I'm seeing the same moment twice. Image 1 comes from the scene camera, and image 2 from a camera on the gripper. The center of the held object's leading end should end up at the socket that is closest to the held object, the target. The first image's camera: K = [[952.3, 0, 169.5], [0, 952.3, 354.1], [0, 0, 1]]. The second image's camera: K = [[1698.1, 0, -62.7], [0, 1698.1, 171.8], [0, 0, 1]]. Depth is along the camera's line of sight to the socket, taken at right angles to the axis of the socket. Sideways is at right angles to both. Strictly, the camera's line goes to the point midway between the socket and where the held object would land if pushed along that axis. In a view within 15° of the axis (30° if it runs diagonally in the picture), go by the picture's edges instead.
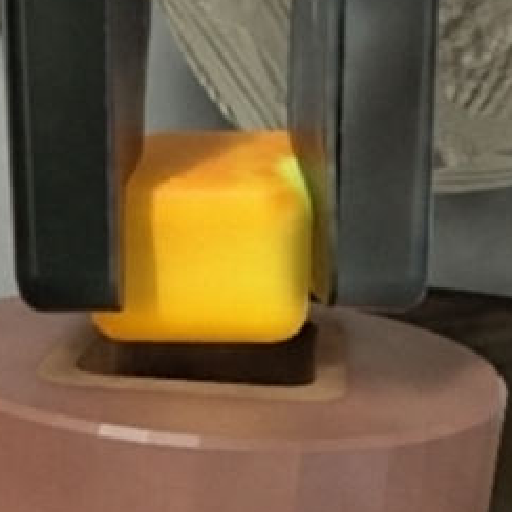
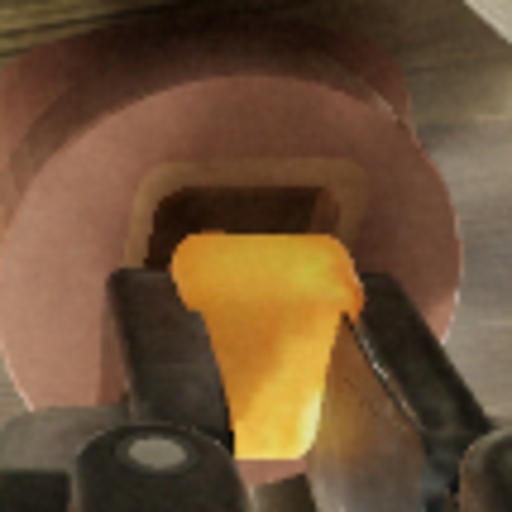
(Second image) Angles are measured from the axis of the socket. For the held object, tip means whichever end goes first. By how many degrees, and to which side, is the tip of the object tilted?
9° to the right
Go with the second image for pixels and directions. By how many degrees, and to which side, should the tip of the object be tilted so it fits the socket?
9° to the left
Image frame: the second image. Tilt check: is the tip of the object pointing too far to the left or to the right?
right
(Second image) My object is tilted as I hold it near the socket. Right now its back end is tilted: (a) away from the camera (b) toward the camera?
a
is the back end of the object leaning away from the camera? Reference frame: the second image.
yes
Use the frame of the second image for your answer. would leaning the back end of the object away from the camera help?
no
